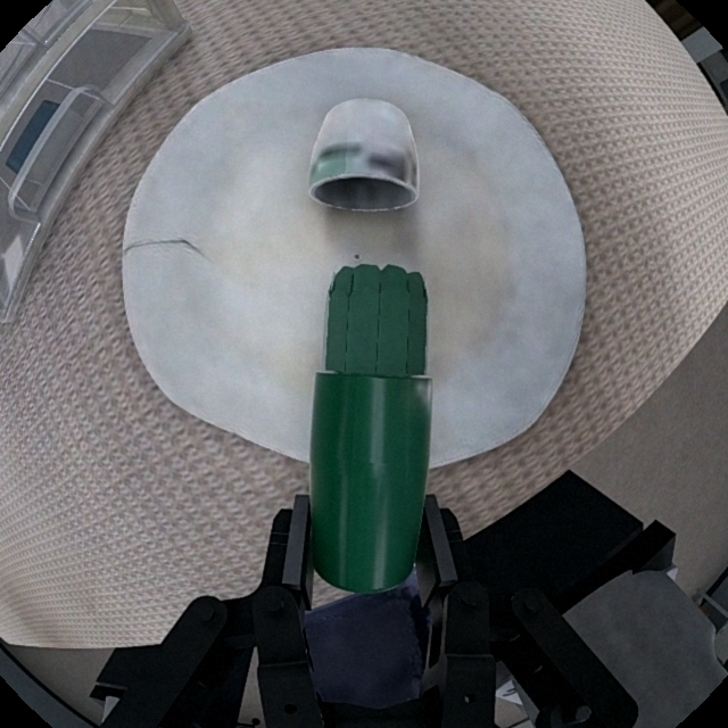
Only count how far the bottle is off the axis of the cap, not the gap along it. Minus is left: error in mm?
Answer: 6 mm
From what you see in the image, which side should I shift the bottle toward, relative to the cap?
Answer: The left
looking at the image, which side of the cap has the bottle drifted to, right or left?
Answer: right
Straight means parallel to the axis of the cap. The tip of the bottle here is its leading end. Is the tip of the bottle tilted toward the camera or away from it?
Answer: away
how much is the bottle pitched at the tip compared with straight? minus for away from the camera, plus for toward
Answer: -10°
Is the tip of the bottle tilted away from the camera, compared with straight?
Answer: Yes
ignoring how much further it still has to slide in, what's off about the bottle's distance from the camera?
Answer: it's too close
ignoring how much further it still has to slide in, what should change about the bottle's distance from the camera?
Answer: make it farther
